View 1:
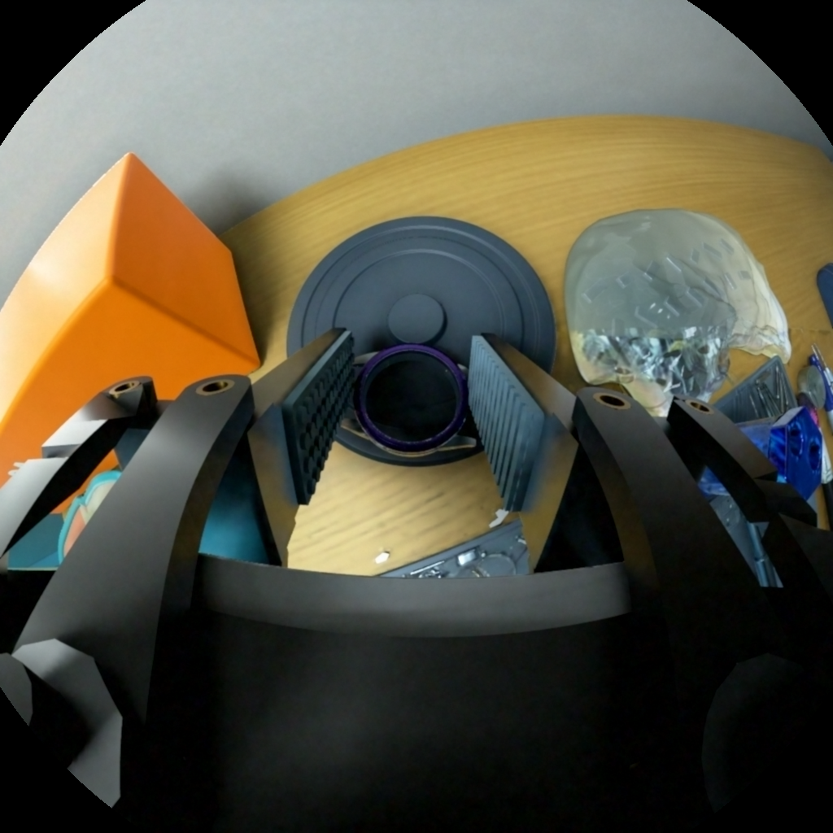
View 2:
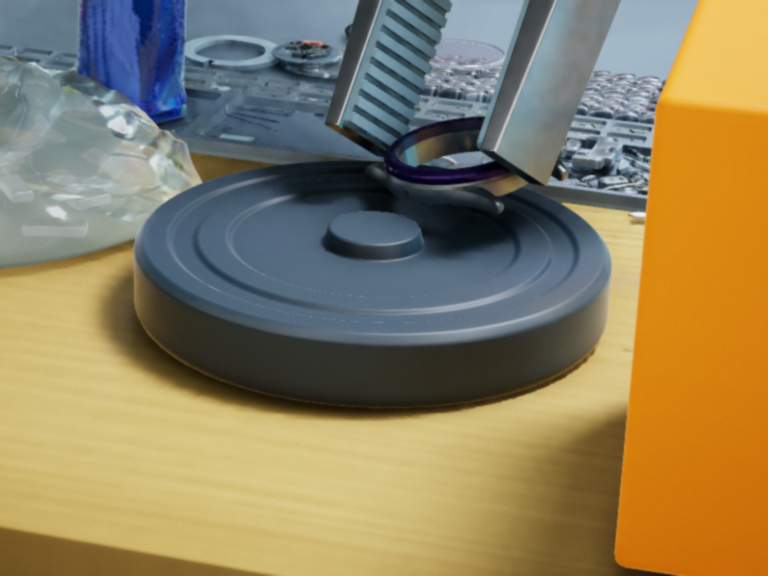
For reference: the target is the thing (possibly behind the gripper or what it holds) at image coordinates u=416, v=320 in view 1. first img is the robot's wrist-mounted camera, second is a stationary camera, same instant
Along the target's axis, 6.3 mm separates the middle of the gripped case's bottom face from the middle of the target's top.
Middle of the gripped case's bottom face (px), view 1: (411, 402)
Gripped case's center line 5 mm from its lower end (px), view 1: (411, 398)
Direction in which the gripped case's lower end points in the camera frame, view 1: [-0.03, 0.27, 0.96]
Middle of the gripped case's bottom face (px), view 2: (465, 179)
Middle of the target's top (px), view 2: (373, 238)
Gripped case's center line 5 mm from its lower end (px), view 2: (462, 161)
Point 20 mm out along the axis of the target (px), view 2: (376, 159)
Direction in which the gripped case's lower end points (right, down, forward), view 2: [0.14, 0.90, 0.41]
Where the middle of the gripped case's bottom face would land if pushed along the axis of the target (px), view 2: (463, 203)
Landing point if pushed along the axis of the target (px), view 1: (412, 405)
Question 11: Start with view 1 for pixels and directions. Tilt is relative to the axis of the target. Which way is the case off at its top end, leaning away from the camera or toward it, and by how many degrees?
Away from the camera, 5°
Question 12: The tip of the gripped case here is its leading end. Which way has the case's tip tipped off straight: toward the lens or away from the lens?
Toward the lens, by 5°.
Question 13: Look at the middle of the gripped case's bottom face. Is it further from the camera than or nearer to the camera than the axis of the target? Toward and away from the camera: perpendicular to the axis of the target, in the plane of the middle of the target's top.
Nearer
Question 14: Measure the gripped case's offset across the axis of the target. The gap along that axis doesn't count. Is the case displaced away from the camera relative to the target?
No
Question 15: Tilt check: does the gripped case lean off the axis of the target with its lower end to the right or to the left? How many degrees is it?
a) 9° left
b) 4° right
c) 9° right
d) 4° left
a
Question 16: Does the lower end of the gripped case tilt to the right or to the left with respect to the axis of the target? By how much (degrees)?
Left, 9°
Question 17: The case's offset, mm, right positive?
-12 mm
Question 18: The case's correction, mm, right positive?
12 mm
